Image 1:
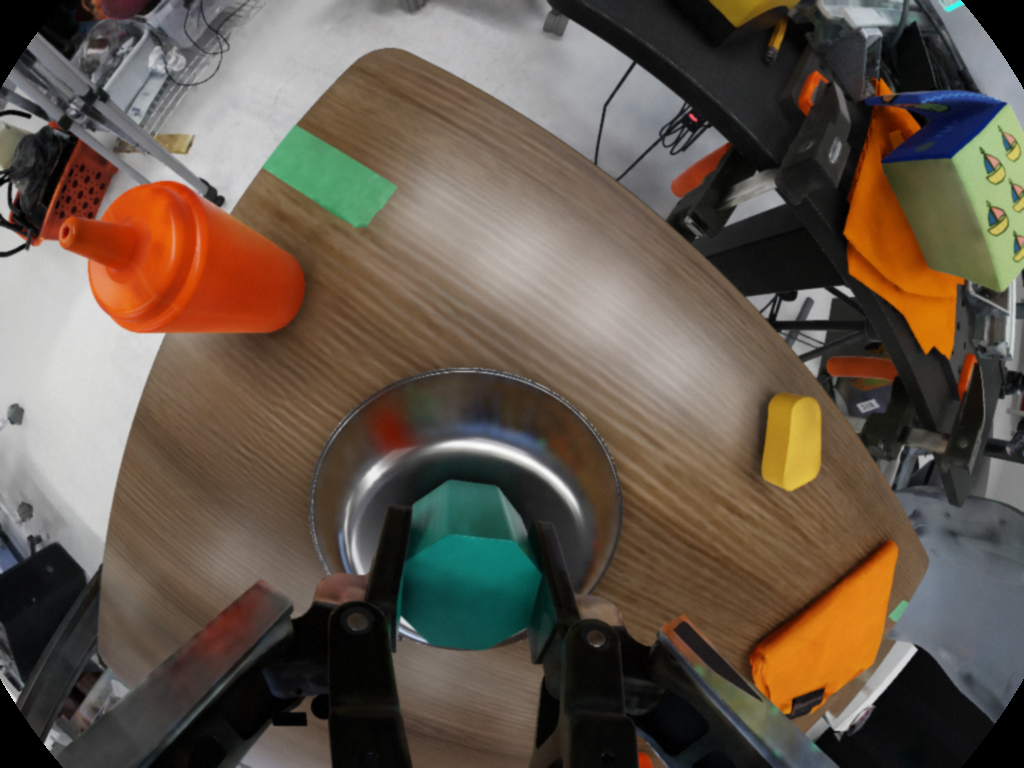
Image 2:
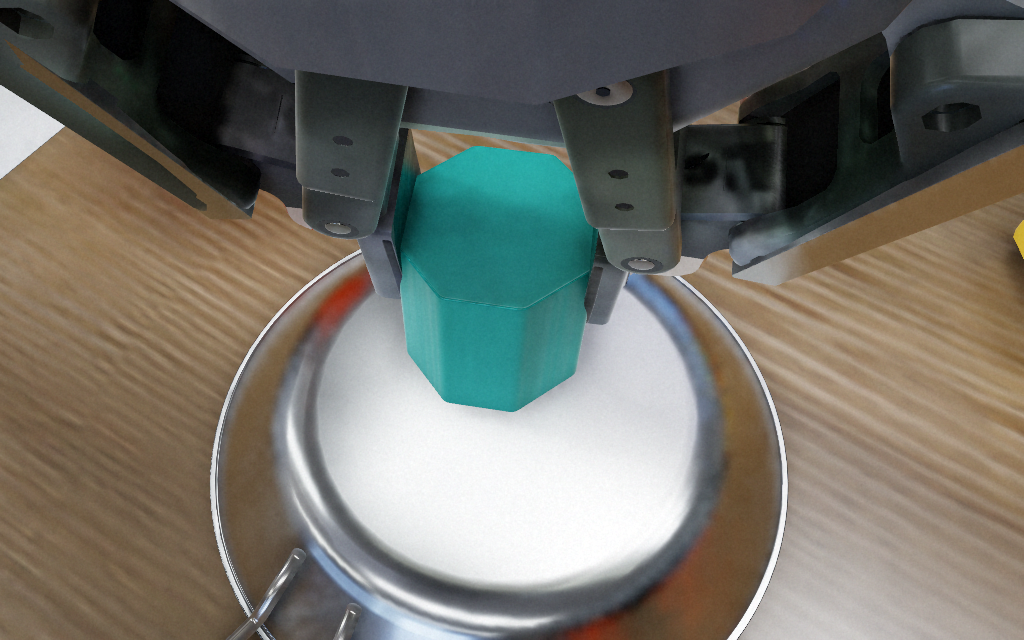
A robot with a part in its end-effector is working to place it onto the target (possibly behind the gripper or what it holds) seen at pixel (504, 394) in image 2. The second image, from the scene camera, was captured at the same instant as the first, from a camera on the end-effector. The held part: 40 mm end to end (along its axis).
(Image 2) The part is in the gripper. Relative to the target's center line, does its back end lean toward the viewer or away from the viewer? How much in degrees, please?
0 deg

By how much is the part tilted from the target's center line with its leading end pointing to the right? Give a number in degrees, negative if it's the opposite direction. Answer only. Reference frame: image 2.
-1

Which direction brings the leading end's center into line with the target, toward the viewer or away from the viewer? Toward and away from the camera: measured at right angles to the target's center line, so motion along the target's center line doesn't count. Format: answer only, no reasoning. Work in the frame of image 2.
toward

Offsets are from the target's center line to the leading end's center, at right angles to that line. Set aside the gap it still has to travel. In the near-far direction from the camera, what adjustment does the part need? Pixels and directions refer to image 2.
Move it nearer the camera.
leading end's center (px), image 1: [464, 531]
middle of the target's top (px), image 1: [469, 559]
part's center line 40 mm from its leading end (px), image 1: [470, 597]
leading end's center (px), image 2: [495, 334]
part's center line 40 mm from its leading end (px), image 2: [501, 223]
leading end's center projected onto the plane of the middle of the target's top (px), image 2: [495, 341]
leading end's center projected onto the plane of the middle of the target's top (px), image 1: [464, 527]
